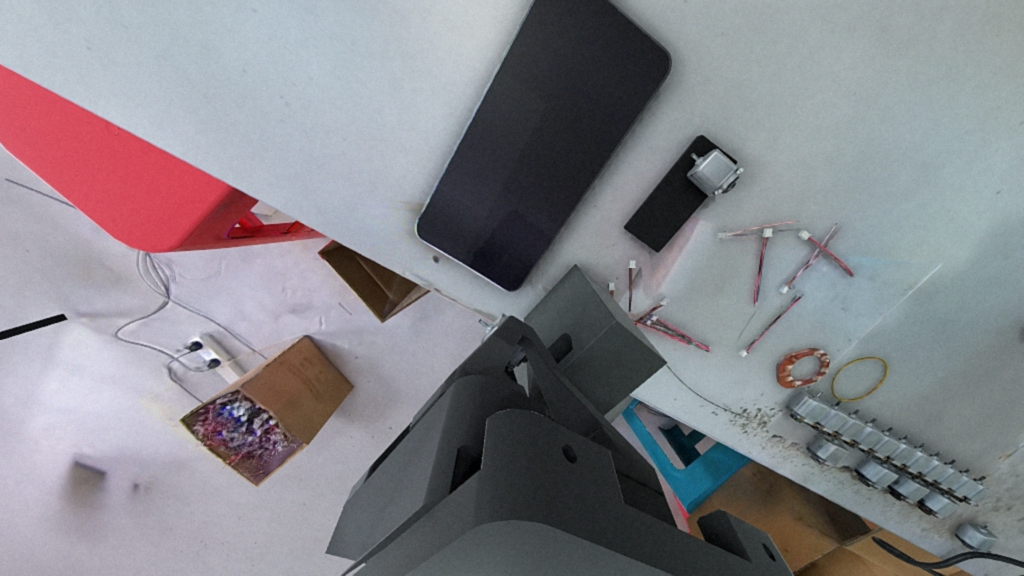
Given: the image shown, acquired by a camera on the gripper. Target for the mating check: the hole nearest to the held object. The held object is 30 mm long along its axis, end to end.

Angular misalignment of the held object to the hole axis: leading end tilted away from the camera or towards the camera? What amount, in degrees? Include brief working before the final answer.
If it were straight, the held object would be seen about 67° from end-on
It's seen about 73° from end-on
Its tail end leans 73 - 67 = 6° away from the camera, so its leading end points towards the camera
Final answer: towards, 6 deg
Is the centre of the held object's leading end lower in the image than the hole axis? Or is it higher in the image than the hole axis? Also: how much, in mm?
lower, 9.3 mm
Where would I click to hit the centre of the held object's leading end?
(529, 356)
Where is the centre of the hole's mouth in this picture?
(555, 352)
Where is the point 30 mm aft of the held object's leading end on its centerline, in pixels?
(479, 320)
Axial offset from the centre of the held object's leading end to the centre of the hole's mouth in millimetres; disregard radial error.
10.2 mm
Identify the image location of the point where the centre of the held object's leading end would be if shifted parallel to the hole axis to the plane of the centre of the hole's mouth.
(544, 367)
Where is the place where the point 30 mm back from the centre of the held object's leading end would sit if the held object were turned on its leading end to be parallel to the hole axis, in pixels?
(480, 320)
